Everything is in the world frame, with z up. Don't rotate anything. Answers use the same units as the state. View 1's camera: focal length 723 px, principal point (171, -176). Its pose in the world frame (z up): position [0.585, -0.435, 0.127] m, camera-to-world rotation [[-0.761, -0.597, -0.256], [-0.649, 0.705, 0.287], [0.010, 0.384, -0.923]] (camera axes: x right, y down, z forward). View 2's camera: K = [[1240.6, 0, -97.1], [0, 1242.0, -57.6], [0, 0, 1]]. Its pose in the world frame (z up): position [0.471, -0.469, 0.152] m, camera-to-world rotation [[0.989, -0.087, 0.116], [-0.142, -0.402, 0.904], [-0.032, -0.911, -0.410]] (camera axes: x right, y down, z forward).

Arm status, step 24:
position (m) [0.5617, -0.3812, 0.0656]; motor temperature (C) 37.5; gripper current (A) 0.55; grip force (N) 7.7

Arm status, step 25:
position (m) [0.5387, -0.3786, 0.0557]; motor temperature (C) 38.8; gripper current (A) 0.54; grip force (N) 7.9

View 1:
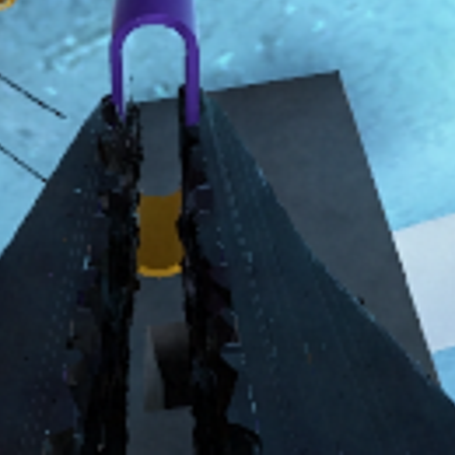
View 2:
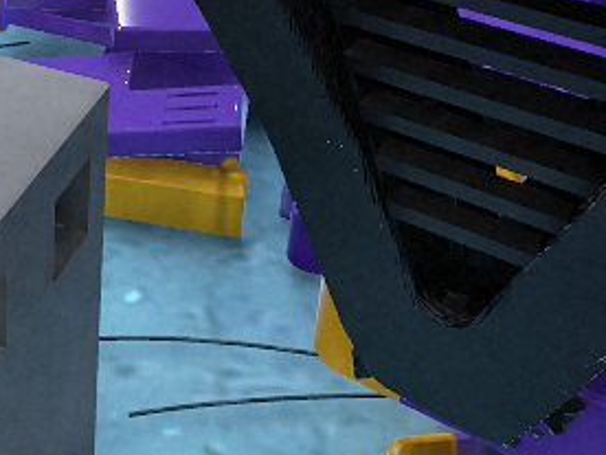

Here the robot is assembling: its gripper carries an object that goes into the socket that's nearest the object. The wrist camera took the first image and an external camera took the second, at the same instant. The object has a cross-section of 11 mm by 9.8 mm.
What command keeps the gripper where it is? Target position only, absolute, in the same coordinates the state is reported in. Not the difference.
[0.5387, -0.3786, 0.0557]
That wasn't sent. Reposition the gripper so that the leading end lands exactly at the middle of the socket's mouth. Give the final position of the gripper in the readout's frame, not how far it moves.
[0.5163, -0.3570, 0.0527]
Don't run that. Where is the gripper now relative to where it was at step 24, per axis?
[-0.0230, 0.0026, -0.0099]
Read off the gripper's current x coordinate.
0.5387 m
